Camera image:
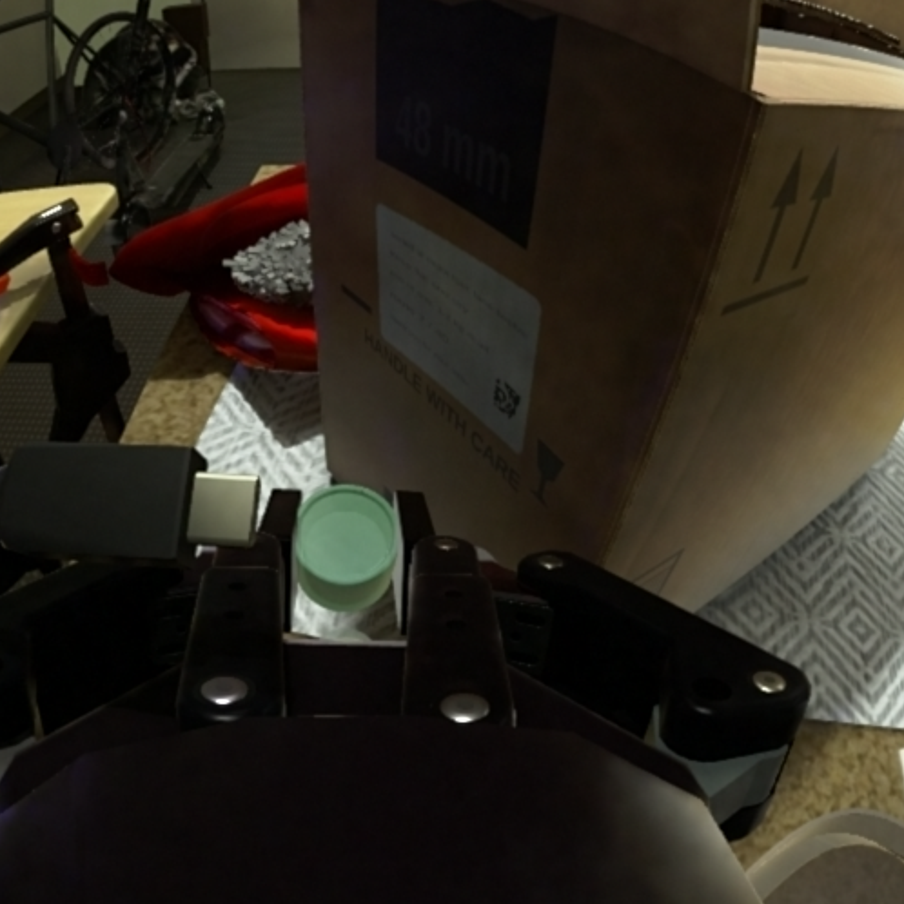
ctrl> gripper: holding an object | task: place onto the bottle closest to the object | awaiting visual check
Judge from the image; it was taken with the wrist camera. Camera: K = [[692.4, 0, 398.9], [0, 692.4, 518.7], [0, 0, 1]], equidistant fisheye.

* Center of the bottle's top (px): (344, 657)
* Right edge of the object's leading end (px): (392, 563)
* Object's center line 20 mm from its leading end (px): (346, 533)
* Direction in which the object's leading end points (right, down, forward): [-0.10, 0.43, 0.90]
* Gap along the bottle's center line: 35 mm
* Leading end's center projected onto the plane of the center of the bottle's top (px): (348, 631)
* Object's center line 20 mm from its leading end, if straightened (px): (341, 518)
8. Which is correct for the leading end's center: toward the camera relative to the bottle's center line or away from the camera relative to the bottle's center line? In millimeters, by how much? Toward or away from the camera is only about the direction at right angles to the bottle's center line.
Away, 8 mm
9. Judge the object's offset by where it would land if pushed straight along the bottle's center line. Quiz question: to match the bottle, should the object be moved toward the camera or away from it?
Toward it
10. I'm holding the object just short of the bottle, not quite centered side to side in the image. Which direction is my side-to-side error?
Rightward.
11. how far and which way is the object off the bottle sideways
2 mm right
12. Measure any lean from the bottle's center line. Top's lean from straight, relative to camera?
12° toward the camera.
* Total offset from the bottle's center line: 8 mm
